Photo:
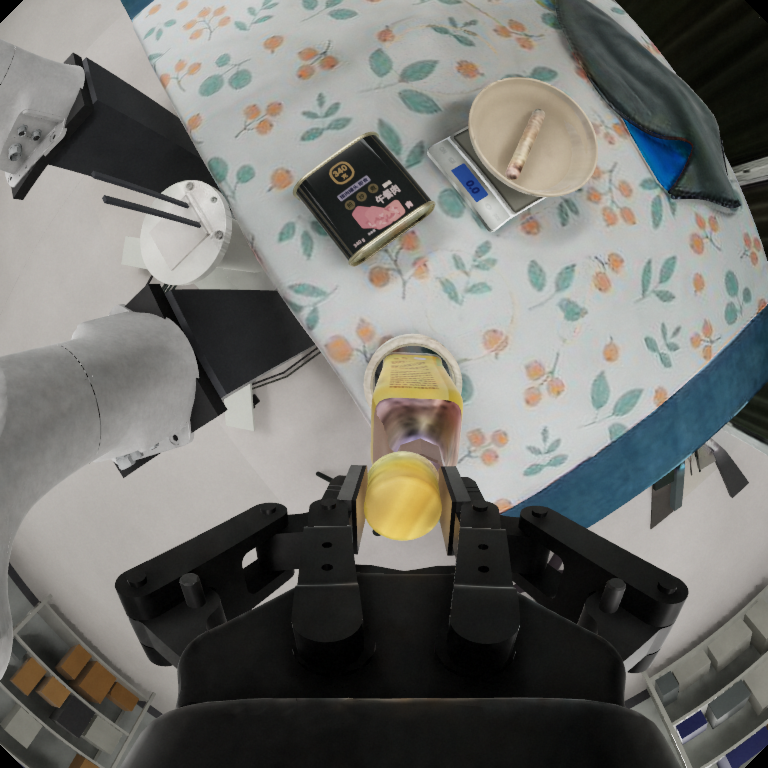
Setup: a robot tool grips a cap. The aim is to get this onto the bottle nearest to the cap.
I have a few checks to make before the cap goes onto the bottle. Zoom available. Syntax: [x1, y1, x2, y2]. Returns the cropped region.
[340, 410, 480, 550]
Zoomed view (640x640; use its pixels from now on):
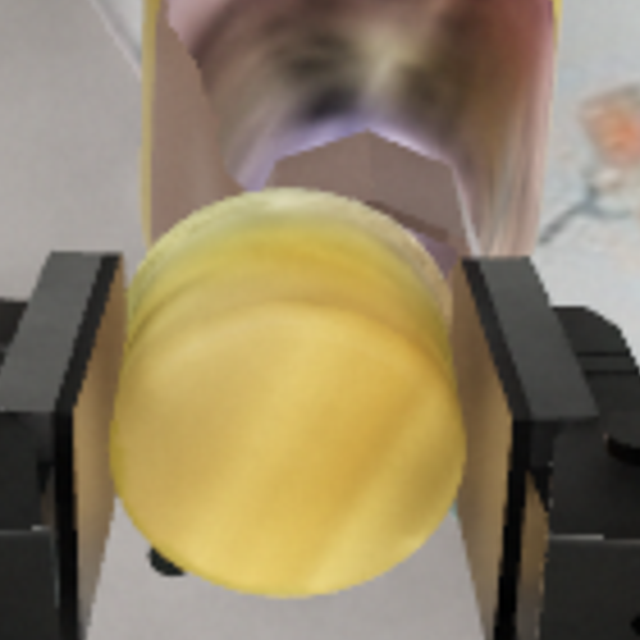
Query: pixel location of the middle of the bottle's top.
x=364, y=320
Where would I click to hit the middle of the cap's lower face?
x=287, y=338
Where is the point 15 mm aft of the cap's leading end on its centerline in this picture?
x=287, y=423
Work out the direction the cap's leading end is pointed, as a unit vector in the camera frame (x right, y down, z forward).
[0.04, -0.25, 0.97]
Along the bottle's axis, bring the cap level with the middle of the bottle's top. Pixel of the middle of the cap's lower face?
x=288, y=304
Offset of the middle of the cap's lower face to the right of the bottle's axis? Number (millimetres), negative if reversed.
-7.7
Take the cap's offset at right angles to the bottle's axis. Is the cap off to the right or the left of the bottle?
It's off to the left.
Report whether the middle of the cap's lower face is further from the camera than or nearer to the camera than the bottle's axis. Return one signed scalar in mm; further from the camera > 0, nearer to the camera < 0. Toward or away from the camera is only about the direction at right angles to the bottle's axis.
-2.1
